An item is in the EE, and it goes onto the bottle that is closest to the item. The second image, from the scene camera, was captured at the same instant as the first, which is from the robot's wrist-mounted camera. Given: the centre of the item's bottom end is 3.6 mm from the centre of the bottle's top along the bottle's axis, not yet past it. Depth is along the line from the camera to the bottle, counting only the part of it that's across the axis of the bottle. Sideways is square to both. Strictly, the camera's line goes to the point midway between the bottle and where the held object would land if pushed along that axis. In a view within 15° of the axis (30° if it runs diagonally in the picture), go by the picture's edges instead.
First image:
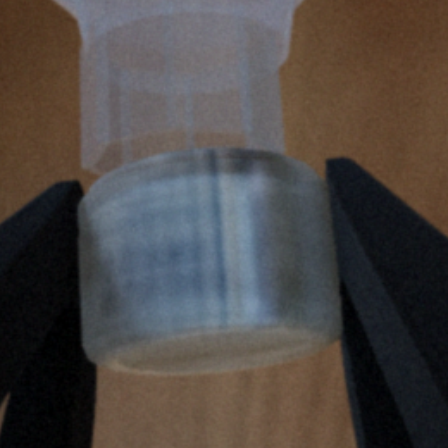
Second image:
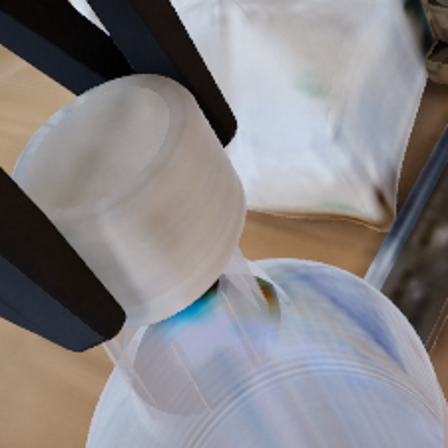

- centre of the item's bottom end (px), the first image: (204, 188)
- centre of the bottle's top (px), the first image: (183, 160)
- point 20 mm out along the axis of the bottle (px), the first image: (191, 330)
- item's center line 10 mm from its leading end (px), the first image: (210, 271)
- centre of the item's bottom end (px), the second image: (157, 242)
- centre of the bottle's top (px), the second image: (156, 272)
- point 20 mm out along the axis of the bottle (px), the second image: (101, 175)
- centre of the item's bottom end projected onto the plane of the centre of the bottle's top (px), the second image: (166, 259)
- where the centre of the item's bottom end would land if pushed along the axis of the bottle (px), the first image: (203, 159)
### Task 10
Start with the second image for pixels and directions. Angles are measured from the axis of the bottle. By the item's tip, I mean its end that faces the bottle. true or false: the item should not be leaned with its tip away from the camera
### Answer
false
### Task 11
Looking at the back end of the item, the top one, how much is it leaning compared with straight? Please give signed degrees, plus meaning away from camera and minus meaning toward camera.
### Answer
+4°
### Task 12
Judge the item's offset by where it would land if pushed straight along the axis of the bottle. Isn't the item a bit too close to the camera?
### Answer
No
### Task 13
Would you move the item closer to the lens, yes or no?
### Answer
Yes
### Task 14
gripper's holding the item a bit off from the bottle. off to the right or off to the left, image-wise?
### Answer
to the right
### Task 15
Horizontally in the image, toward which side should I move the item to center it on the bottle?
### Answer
The left.
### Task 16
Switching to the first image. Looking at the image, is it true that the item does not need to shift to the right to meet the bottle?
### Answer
Yes
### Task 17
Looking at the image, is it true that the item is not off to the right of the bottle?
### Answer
No
